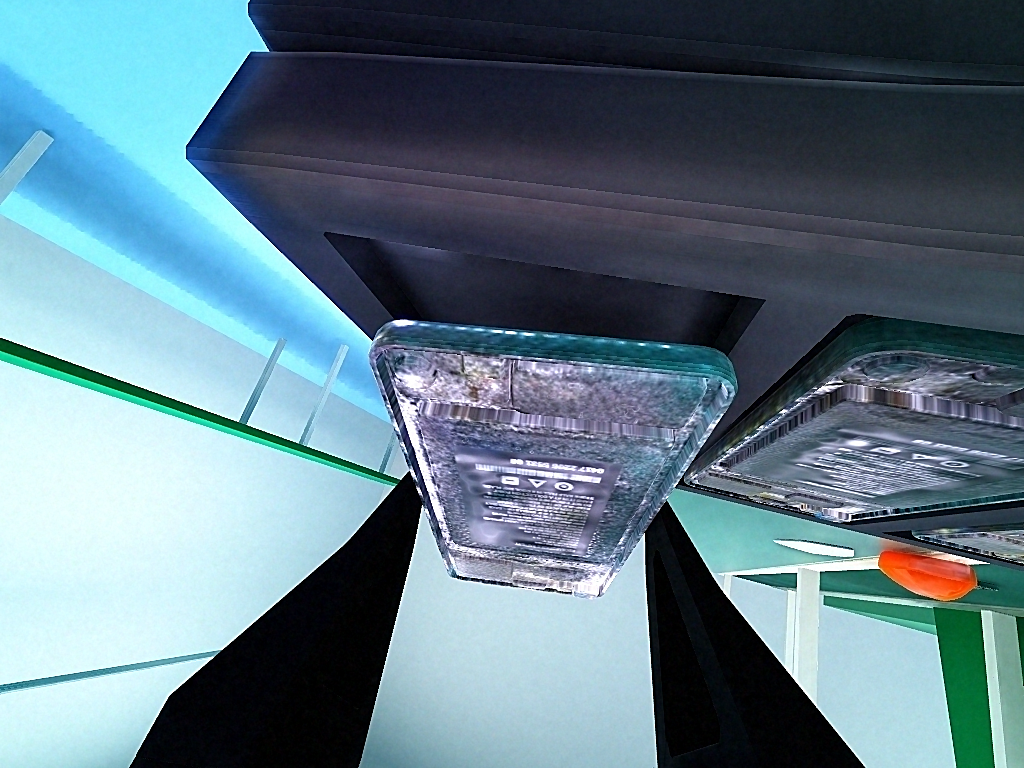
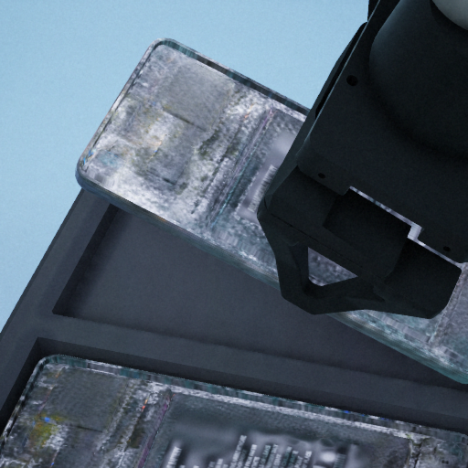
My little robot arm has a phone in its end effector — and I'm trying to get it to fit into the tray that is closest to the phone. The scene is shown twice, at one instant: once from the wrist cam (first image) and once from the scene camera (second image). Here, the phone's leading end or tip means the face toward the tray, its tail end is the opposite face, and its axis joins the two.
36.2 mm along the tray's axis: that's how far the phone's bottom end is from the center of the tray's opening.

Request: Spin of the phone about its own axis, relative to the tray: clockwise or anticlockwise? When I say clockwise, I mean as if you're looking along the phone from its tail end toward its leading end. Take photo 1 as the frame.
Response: Clockwise
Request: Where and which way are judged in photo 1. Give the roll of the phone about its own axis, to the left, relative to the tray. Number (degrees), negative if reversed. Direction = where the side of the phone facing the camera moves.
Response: -6
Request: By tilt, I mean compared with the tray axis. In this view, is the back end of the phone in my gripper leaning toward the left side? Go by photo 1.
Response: No
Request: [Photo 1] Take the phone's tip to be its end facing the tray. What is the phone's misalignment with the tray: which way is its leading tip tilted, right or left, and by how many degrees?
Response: Left, 7 degrees
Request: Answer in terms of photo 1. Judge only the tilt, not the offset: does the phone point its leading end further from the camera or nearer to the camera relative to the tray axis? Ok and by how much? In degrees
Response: Further, 20 degrees
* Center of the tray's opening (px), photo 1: (556,407)
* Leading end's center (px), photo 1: (533,503)
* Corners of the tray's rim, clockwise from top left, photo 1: (322,231), (778,280), (645,474), (497,441)
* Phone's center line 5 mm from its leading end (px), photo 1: (531,517)
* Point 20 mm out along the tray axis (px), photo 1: (543,459)
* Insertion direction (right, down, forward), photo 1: [0.26, -0.91, 0.32]
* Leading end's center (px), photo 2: (309,210)
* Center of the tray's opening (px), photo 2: (309,278)
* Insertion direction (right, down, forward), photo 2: [0.04, 0.71, 0.70]
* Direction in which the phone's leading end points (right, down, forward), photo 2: [-0.22, 0.49, 0.84]
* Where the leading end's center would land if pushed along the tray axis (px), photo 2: (310,278)
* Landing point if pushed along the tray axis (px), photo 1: (556,407)
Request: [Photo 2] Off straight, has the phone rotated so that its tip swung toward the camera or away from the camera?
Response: Away from the camera
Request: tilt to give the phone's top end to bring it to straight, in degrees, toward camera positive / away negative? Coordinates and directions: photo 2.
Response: -15°
